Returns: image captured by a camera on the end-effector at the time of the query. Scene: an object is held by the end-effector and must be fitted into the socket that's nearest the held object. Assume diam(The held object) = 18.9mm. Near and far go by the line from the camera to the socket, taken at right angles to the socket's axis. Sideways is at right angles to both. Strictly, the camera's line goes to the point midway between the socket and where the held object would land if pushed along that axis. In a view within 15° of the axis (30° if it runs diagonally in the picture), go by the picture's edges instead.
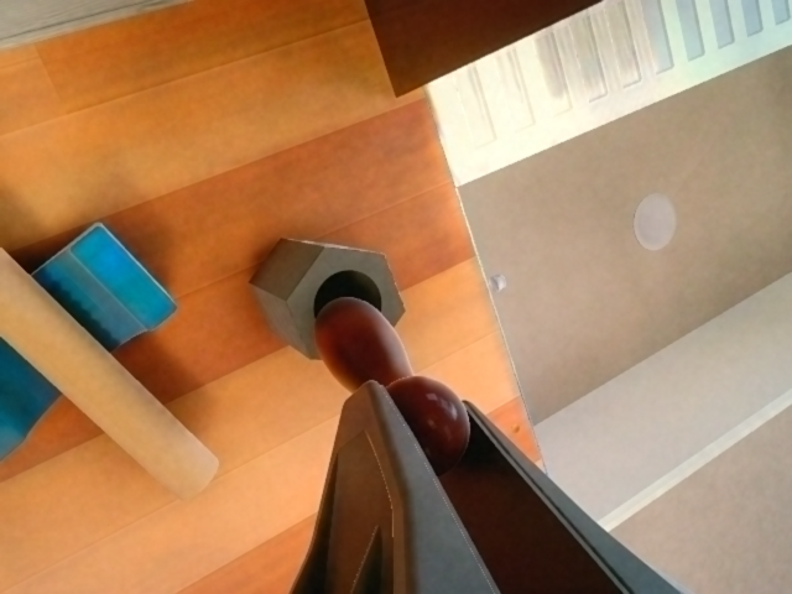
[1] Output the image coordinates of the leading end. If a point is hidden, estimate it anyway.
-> (344, 326)
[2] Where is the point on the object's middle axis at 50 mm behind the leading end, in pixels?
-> (397, 398)
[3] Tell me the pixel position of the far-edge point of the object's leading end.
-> (372, 339)
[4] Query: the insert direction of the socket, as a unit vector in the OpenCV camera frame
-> [-0.41, -0.13, 0.90]
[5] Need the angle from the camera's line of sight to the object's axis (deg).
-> 21°
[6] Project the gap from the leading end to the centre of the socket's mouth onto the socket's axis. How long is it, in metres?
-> 0.0038 m
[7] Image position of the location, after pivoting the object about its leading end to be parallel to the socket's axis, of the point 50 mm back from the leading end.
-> (430, 368)
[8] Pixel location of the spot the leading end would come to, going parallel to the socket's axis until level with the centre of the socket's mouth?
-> (340, 324)
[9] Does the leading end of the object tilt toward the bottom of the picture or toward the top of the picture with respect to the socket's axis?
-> up
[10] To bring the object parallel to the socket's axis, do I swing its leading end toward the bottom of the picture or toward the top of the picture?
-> down
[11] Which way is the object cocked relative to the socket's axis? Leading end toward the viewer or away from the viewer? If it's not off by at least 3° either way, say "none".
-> away
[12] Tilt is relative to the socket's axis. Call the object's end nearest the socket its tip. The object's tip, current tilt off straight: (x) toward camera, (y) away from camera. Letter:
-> y
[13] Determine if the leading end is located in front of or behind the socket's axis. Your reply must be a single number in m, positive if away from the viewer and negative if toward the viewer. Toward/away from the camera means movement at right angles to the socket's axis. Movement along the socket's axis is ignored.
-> 0.0000
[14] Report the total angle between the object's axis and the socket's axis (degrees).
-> 10°
